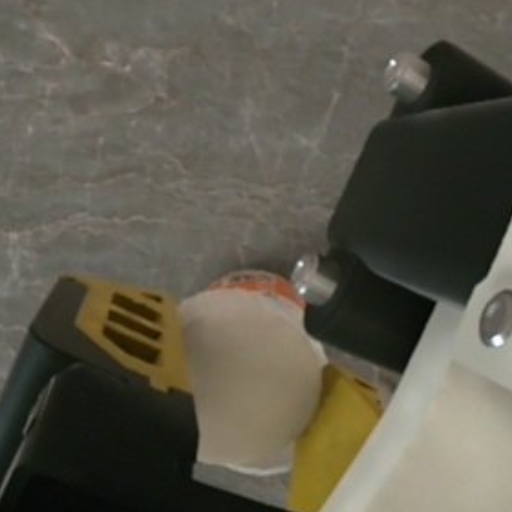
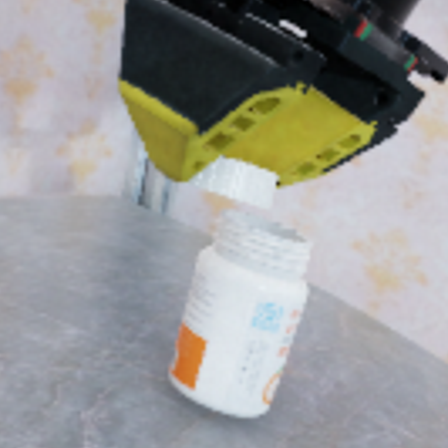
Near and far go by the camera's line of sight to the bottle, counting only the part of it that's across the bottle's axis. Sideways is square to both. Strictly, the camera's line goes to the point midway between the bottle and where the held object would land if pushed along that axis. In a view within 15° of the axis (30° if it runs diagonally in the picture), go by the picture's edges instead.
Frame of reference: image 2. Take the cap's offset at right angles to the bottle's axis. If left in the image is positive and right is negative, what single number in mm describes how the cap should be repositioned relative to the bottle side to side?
-21.8 mm
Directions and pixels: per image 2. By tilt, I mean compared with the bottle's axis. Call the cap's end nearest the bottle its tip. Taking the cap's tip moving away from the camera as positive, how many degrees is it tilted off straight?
-8°
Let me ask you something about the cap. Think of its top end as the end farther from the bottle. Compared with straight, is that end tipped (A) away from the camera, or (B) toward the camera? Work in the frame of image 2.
A
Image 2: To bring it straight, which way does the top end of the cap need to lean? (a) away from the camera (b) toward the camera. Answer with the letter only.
b
